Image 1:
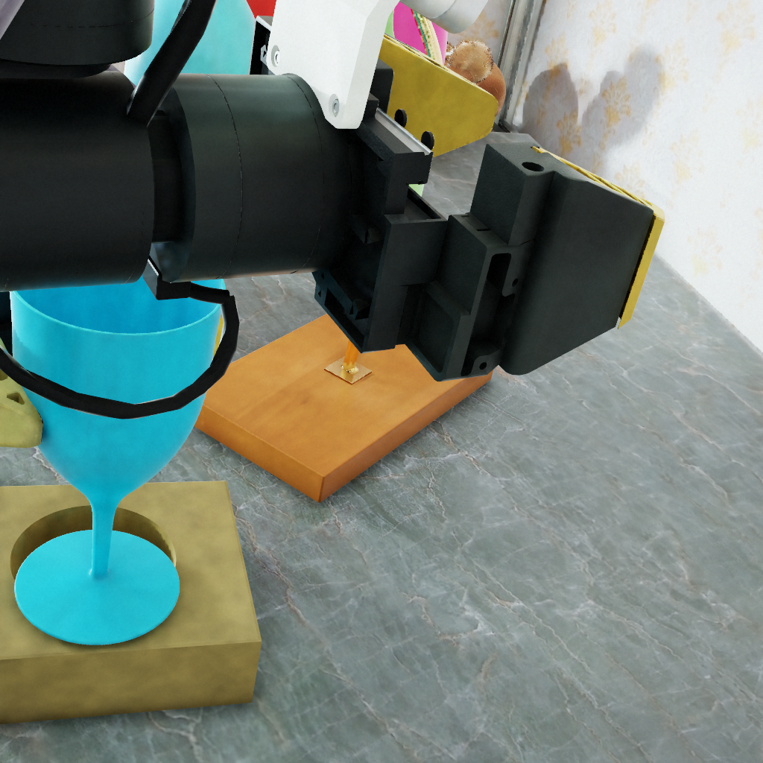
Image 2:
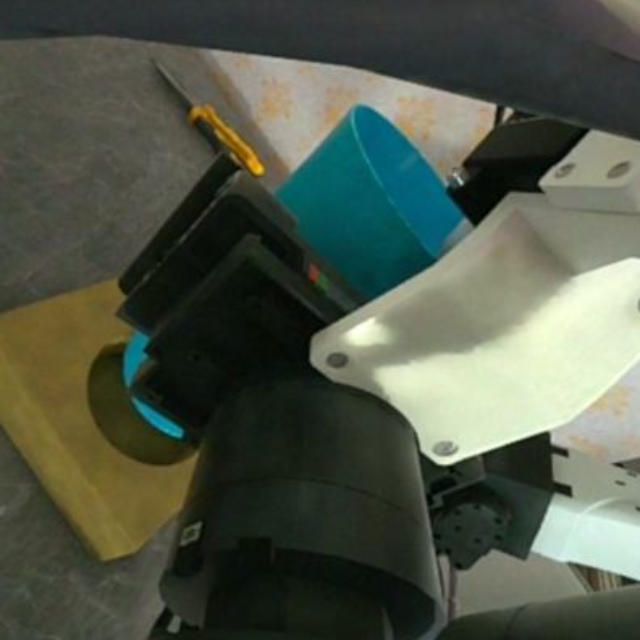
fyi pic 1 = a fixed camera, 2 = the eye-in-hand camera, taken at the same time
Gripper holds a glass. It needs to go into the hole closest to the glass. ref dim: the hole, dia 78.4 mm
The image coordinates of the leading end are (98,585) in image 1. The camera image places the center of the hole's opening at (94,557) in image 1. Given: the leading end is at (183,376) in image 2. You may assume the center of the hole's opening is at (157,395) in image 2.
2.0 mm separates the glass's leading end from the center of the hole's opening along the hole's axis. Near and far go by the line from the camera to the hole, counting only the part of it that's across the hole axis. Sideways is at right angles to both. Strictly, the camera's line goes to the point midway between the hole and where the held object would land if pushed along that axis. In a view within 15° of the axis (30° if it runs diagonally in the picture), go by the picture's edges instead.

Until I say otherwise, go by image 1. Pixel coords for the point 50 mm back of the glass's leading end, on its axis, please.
(103,504)

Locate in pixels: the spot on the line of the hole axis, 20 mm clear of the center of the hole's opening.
(96,526)

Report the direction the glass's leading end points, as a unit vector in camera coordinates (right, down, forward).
[-0.18, 0.82, 0.54]

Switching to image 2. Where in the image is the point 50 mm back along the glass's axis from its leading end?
(235,339)

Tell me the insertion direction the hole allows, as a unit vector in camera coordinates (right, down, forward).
[-0.66, 0.44, 0.61]

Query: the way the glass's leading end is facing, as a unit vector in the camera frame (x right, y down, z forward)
[-0.66, 0.45, 0.60]

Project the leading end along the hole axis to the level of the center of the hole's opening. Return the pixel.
(182,377)

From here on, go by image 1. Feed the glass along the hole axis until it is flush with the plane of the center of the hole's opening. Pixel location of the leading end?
(98,588)

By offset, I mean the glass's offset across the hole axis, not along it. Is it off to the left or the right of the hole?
right

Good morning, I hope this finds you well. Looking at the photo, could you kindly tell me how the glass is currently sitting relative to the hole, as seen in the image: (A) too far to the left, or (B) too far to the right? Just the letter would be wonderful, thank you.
B

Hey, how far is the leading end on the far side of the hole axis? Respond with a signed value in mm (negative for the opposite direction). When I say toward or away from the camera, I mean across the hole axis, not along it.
-21

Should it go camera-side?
No.

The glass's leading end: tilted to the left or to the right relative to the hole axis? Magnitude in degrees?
left, 1 degree

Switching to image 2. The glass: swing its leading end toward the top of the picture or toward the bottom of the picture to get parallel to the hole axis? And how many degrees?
up, 1 degree

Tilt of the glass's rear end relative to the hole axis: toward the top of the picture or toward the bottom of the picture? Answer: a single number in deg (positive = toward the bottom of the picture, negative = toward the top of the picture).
-1
